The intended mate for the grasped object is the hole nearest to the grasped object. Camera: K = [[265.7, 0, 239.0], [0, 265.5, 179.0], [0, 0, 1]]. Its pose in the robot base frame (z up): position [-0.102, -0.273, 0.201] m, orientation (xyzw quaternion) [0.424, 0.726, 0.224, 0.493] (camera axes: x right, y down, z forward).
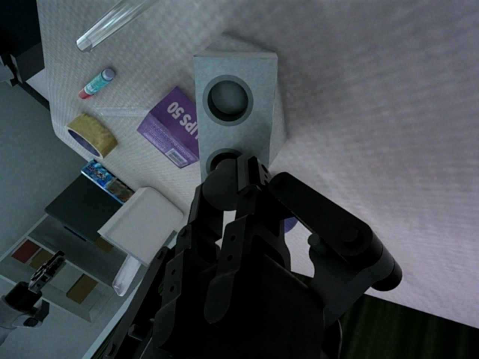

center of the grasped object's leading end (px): (230, 171)
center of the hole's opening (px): (227, 168)
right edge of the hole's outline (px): (245, 172)
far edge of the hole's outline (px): (224, 183)
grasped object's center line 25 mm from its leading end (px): (226, 190)
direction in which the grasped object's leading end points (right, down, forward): [0.07, -0.51, 0.86]
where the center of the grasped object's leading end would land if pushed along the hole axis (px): (231, 169)

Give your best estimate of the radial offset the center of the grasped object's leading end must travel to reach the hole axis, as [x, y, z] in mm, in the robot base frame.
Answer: [0.0, -2.2, 0.9]

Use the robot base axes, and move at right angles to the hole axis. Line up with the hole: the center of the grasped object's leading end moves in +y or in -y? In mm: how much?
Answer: -y, 2 mm

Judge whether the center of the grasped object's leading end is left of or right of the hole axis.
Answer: right

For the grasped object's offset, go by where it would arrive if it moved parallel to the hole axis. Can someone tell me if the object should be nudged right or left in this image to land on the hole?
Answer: It should be nudged left.

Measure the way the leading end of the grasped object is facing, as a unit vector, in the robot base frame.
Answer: [0.57, -0.29, -0.77]

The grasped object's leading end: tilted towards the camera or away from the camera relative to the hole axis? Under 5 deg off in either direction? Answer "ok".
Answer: ok
